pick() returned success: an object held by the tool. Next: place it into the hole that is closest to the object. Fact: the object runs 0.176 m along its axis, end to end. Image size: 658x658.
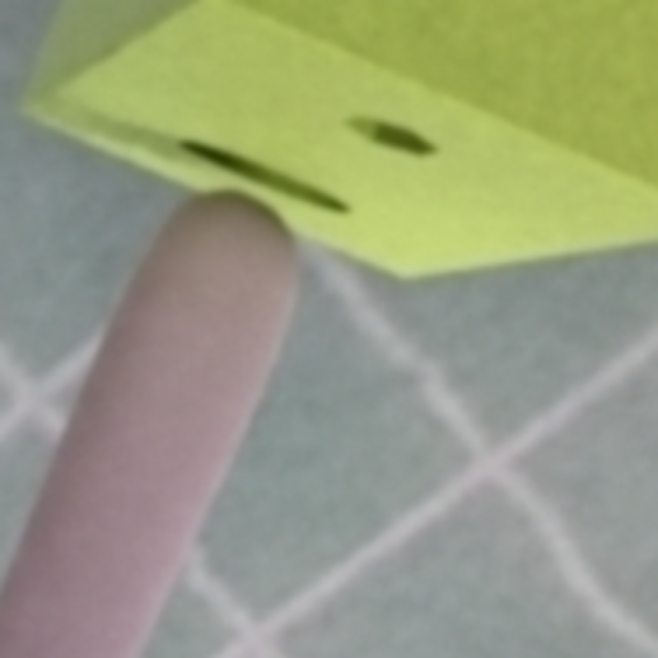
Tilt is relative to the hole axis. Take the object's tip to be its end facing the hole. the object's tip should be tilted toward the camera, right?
yes
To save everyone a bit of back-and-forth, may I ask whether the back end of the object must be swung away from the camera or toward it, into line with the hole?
Away
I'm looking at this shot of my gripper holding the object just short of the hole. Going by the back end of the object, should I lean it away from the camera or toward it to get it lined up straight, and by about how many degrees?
Away from the camera, 13°
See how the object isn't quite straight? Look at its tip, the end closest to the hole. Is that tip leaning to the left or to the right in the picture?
Right
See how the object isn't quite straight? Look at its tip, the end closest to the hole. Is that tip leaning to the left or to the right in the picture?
Right
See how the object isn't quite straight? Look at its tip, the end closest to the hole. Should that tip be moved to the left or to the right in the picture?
Left
